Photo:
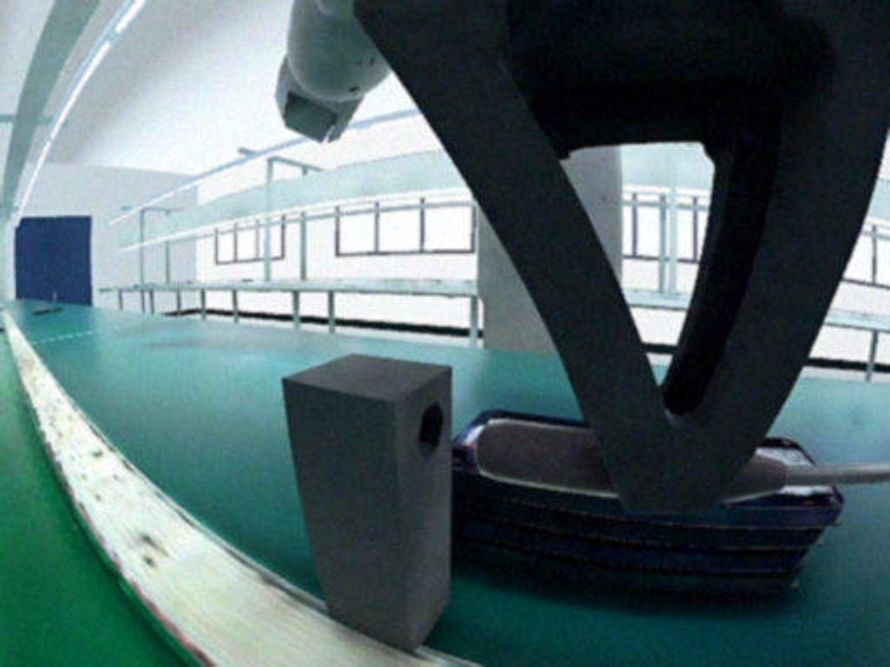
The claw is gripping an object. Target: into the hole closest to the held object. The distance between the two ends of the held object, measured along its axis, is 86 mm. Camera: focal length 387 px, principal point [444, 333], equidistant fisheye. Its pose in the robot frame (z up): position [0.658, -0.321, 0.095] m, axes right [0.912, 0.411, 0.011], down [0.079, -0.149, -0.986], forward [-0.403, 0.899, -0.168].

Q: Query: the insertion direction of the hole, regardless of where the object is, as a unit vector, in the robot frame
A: [-1.00, 0.00, 0.00]
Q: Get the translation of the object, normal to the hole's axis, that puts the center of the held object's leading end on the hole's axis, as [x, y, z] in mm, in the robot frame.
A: [0.0, 6.8, -2.3]
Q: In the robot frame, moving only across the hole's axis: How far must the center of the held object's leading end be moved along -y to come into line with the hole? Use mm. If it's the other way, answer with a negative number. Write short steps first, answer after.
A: Move down in the image ≈ -1.1 mm, along [0.00, -0.45, -0.89]
Move farther from the camera ≈ 7.1 mm, along [0.00, 0.89, -0.45]
y: -1.1 × -0.45 + 7.1 × 0.89 = 6.8 mm
=> -6.8
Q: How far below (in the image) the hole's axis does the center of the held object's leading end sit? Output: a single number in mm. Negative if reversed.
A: 1.1
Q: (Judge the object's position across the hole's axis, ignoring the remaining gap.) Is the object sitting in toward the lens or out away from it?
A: in
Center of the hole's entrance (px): [431, 430]
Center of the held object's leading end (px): [480, 446]
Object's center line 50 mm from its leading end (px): [768, 475]
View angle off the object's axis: 75°
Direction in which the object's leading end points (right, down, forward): [-0.92, -0.08, 0.39]
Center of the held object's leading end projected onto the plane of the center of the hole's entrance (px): [414, 433]
